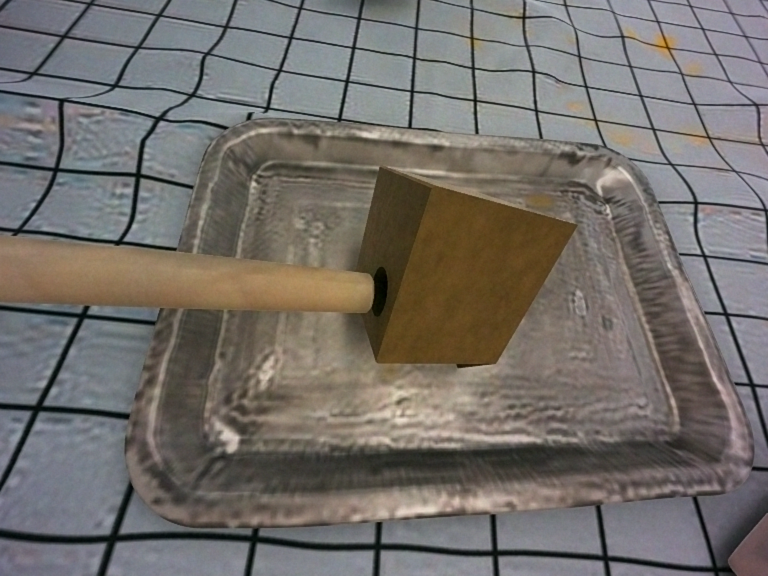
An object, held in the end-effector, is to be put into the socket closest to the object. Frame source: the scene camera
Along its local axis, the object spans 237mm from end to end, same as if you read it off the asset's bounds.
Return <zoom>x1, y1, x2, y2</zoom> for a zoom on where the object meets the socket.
<zoom>220, 180, 400, 360</zoom>
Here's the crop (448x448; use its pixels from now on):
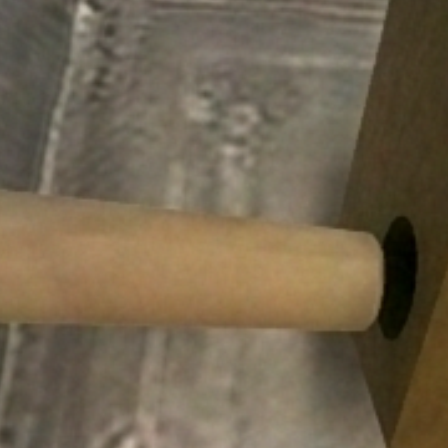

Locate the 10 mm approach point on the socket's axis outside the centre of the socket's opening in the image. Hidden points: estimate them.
(314, 269)

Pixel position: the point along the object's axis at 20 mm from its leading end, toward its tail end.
(200, 269)

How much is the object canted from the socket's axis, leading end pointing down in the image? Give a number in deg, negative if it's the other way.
-1

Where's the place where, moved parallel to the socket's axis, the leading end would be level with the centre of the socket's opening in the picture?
(397, 285)

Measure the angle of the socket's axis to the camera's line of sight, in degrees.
71

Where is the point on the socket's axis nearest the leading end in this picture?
(371, 275)

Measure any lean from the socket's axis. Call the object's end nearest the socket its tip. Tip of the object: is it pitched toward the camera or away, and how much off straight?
Toward, 4°

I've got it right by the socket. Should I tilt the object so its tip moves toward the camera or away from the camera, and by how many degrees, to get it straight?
Tip away from the camera, 4°

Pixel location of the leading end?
(374, 282)

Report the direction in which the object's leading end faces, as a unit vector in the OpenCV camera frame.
[0.96, 0.08, 0.27]

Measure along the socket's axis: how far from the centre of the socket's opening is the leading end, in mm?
2.9 mm

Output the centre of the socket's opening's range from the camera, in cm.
8.0 cm
